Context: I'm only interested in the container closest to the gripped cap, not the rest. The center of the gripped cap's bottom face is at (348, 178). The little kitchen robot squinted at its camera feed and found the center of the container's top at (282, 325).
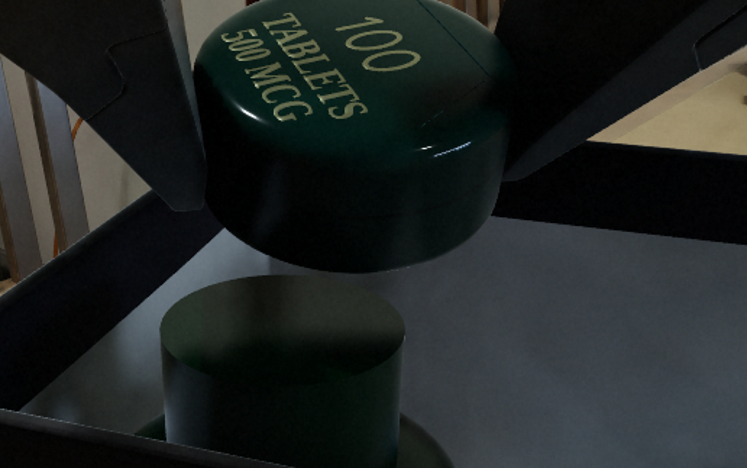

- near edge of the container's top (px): (277, 386)
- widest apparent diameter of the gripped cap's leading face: 298 px
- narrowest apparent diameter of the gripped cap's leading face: 180 px
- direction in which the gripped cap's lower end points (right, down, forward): [-0.01, 0.68, 0.74]
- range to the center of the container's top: 14.2 cm
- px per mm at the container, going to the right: 7.9
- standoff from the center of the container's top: 13.6 mm
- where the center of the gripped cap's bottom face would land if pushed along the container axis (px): (345, 271)
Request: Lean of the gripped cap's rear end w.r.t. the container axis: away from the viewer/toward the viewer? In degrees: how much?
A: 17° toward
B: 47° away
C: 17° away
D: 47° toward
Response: A
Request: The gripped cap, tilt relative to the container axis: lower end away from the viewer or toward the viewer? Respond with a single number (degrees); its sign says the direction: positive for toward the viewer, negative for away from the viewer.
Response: -17
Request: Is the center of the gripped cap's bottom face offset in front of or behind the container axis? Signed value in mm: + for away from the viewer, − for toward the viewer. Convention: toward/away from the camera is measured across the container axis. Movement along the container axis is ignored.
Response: 16.8
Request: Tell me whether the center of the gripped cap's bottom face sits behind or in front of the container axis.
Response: behind
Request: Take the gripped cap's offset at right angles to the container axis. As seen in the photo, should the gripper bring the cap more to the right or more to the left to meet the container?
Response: It should bring it more to the left.
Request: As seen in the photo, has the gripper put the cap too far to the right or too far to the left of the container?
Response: It has put it too far to the right.
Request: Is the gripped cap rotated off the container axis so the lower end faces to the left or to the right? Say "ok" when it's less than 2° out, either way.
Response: ok
